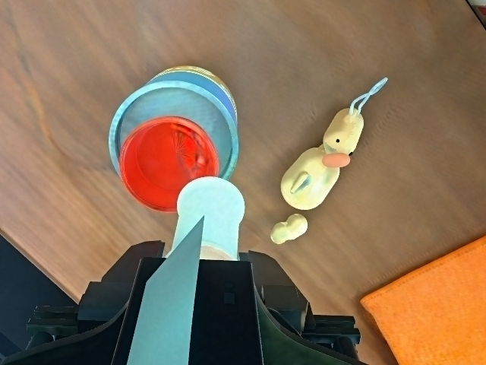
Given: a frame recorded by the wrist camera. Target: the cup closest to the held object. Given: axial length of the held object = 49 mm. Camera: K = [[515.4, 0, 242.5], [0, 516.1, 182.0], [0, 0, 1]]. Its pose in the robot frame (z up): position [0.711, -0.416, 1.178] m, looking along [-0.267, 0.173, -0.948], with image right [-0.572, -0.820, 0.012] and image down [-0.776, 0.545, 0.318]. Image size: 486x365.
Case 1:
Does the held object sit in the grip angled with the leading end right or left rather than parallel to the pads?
Right

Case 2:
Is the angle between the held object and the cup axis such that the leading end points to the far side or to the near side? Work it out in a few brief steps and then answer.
If it were straight, the held object would be seen about 21° from end-on
It's seen about 32° from end-on
Its rear end leans 32 - 21 = 11° to the far side, so its leading end points to the near side
So: Near side

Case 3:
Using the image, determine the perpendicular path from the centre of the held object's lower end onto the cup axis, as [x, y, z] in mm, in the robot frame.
[20.0, 11.7, 0.0]

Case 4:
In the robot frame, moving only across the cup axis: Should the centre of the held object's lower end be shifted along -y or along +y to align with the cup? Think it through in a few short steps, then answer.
Move right ≈ -22.9 mm, along [-0.78, -0.63, 0.00]
Move to the far side ≈ -3.5 mm, along [-0.63, 0.78, 0.00]
y: -22.9 × -0.63 + -3.5 × 0.78 = 11.7 mm
So: +y

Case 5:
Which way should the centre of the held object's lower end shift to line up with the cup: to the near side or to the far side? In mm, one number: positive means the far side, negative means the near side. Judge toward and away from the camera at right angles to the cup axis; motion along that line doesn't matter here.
-3.5

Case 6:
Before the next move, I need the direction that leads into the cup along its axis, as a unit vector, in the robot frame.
[0.00, 0.00, -1.00]

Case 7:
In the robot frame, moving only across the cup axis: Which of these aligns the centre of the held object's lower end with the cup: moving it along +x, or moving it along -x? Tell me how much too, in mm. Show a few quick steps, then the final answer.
Move right ≈ -22.9 mm, along [-0.78, -0.63, 0.00]
Move to the far side ≈ -3.5 mm, along [-0.63, 0.78, 0.00]
x: -22.9 × -0.78 + -3.5 × -0.63 = 20.1 mm
So: 20.1 mm +x

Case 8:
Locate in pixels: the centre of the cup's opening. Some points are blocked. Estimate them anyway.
[168, 167]

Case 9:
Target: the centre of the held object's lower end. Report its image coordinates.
[211, 205]

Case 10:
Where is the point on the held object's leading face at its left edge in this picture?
[178, 197]

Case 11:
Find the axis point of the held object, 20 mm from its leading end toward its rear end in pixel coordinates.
[207, 231]

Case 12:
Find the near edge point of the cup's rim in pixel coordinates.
[179, 124]

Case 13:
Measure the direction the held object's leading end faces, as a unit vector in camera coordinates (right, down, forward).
[0.02, -0.48, 0.87]

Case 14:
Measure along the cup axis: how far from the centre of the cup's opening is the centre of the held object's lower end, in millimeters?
25.8 mm

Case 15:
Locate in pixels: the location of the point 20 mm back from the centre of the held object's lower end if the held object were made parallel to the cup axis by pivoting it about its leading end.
[208, 223]

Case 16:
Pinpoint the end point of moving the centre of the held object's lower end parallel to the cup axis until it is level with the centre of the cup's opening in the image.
[213, 186]
